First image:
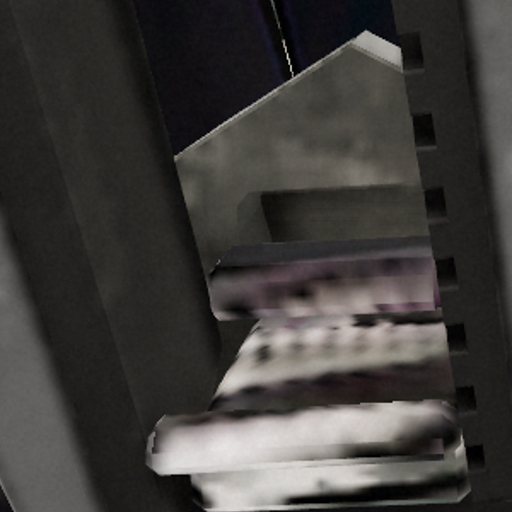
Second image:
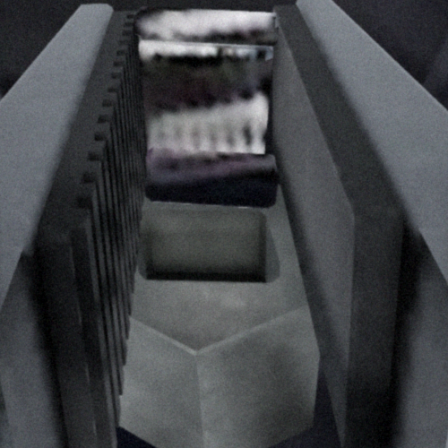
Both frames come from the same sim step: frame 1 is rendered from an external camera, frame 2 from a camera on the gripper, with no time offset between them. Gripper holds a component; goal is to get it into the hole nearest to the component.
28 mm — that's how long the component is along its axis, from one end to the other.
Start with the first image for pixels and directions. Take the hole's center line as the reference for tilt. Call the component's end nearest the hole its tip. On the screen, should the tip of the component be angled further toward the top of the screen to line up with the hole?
No
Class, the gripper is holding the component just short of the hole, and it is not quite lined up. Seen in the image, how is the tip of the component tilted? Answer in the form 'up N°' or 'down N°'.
up 3°
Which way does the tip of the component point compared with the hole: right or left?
Right
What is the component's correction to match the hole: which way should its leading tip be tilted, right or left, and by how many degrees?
Left, 3 degrees
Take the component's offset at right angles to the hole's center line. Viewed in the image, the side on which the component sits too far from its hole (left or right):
Left
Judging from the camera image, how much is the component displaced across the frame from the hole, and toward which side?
0.6 mm toward the left
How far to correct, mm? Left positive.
-0.6 mm
